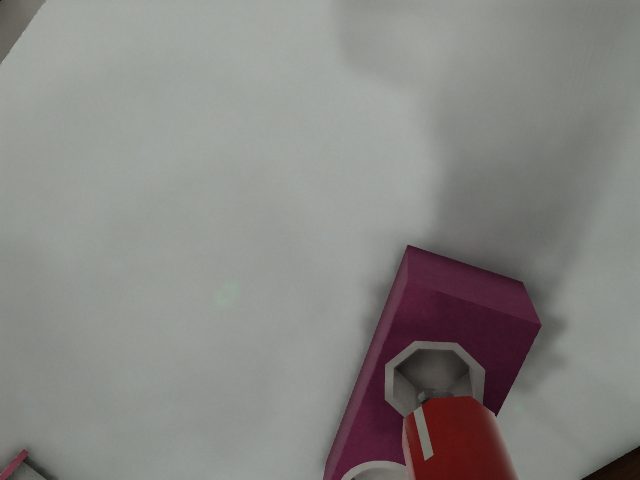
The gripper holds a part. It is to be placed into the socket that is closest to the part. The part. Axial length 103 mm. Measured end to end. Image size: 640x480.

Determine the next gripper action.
Tilt the part's back end 8.7° to the left and 13.6° nearer to the camera, pivoting on its leading end. Shift the part 1.5 mm to the left and 5.4 mm further from the camera. Then push it straight in.
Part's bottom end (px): (438, 398)
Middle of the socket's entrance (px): (433, 384)
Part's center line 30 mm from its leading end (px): (456, 461)
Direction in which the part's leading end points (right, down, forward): [-0.05, -0.53, 0.85]
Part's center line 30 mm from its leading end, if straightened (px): (442, 447)
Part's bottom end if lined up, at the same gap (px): (435, 410)
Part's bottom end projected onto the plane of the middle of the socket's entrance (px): (436, 374)
